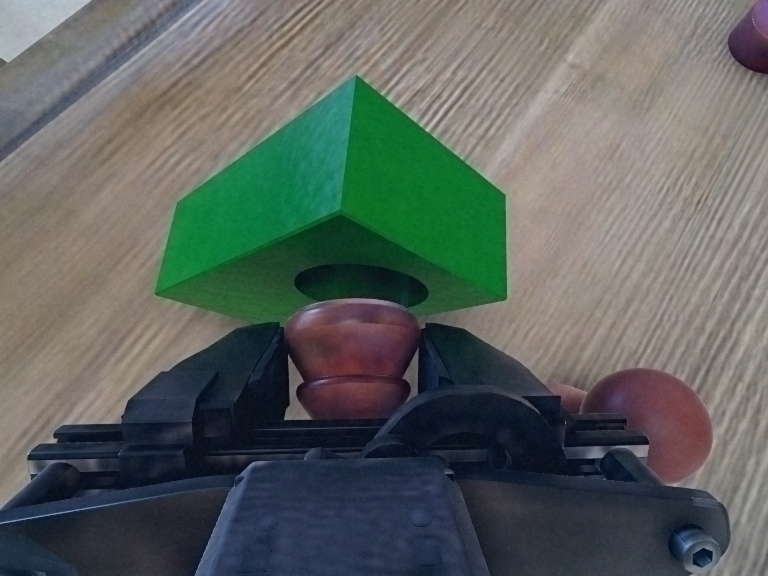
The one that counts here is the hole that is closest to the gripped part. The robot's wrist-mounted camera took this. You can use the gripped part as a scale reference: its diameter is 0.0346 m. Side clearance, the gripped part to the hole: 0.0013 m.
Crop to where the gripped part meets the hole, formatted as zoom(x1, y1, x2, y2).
zoom(210, 160, 460, 410)
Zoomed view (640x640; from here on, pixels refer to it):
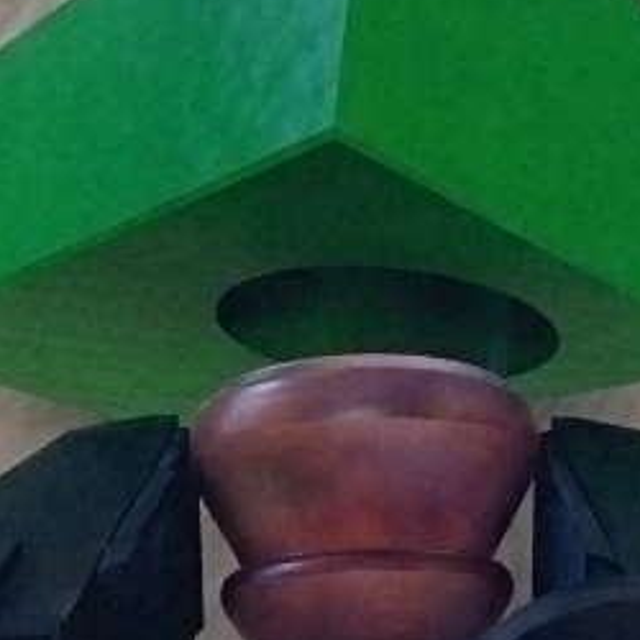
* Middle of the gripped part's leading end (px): (364, 398)
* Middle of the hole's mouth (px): (387, 333)
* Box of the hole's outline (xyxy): [215, 266, 559, 386]
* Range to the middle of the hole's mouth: 13.4 cm
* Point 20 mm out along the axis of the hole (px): (370, 515)
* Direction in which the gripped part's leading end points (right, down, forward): [-0.04, -0.94, 0.33]
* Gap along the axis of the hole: 9.7 mm
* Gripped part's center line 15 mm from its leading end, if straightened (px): (349, 547)
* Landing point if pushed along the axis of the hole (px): (373, 308)
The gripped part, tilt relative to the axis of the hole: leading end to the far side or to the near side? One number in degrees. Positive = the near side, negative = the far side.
0
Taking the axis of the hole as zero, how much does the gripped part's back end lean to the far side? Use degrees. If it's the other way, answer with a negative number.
0
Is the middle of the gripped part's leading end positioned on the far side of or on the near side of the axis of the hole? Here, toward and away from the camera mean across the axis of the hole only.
Near side
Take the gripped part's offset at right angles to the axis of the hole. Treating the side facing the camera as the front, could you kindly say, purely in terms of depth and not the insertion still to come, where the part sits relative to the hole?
In front of it
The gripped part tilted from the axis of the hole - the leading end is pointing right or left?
Left
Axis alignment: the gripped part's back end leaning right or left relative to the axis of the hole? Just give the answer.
Right
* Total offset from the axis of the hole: 7.6 mm
